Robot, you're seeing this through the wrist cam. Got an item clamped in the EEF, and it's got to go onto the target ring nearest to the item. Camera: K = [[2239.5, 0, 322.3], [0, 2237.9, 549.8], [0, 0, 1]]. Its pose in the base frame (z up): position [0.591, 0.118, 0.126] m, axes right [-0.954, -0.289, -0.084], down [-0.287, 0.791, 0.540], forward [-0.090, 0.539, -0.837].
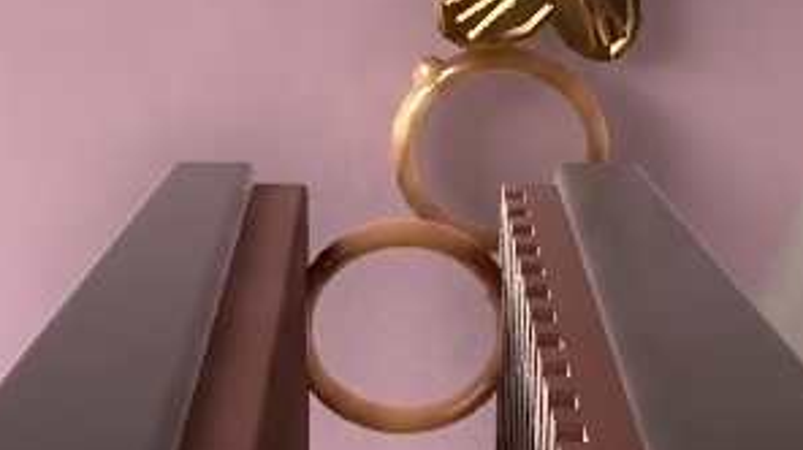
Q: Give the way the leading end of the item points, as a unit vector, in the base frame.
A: [0.05, 0.04, -1.00]

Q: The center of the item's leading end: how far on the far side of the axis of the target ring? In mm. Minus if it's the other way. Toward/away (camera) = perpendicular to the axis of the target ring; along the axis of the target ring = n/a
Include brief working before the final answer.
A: Leading end at (409, 317), target ring at (493, 155)
Gap along the axis ≈ 11.0 mm
Pushed straight on, it lands at (419, 233)
Its miss has a component of 83.3 px away from the camera
Scale that way ≈ 15.77 px/mm
Offset = 83.3 / 15.77 = 5.3 mm
Final answer: 5.3

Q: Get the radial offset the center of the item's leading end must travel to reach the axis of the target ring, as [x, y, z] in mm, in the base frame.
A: [-2.5, -6.1, 0.0]

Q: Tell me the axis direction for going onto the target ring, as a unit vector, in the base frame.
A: [0.00, 0.00, -1.00]

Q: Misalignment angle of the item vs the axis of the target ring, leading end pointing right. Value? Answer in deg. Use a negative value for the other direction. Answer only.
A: -3

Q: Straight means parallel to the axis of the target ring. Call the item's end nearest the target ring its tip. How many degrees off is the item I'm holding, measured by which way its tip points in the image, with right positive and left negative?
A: -3°

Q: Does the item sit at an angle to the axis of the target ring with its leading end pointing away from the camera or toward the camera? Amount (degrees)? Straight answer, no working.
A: Away, 1°
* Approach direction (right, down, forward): [0.08, -0.54, 0.84]
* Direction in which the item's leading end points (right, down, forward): [0.02, -0.52, 0.85]
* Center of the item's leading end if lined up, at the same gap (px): (489, 235)
